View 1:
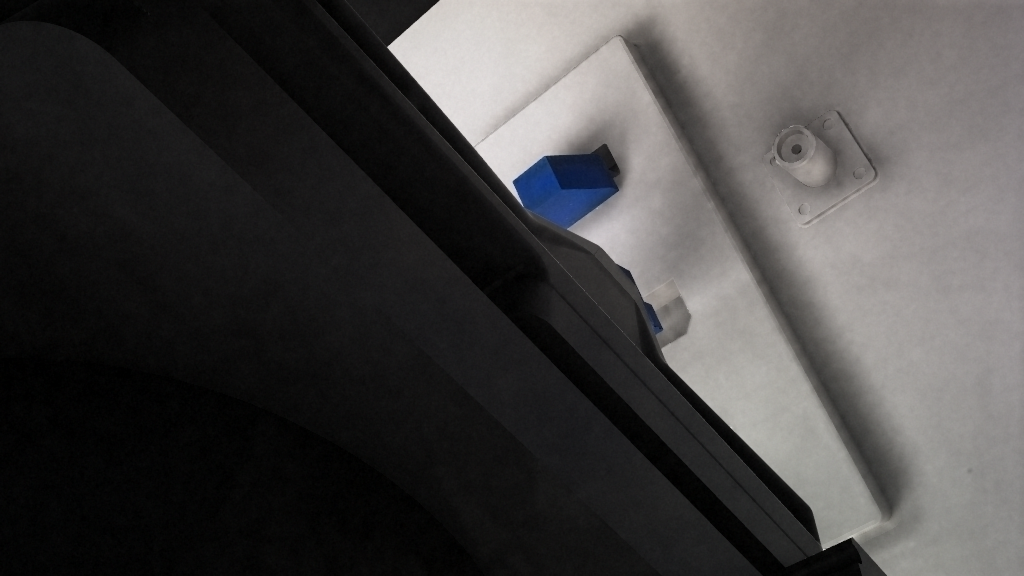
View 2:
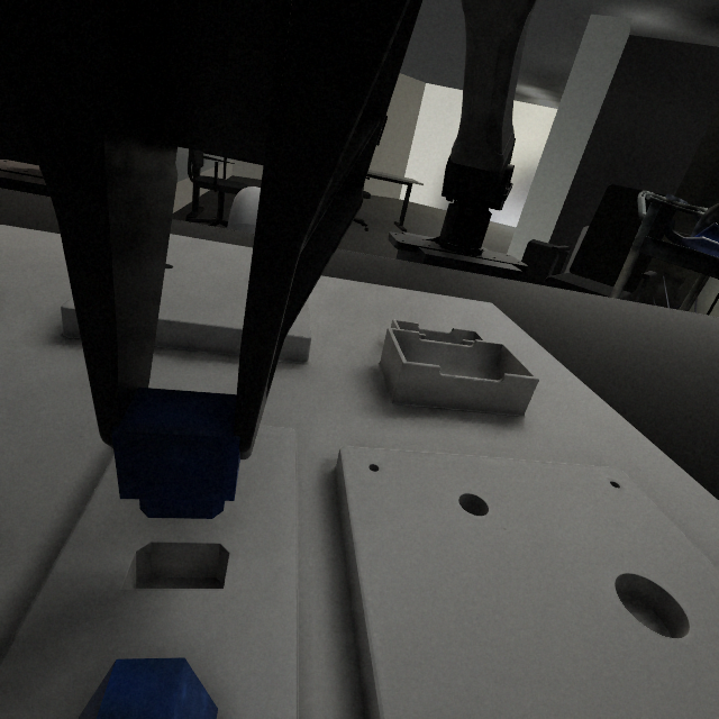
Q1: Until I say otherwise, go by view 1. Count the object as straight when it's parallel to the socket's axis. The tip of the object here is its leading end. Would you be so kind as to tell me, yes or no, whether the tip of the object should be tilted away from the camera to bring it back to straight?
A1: Yes

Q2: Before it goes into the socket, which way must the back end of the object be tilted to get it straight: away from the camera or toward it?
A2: The back end must be tilted 4° toward the camera.

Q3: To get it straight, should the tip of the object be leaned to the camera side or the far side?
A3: Lean it 4° to the far side.

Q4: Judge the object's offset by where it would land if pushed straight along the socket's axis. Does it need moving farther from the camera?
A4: Yes.

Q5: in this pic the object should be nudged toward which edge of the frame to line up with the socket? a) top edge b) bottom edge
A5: a

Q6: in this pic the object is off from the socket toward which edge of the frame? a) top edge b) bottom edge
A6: b

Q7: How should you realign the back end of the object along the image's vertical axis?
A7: Tilt it down

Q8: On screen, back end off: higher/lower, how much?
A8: Higher, 5°

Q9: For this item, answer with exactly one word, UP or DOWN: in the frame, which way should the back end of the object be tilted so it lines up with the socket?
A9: DOWN
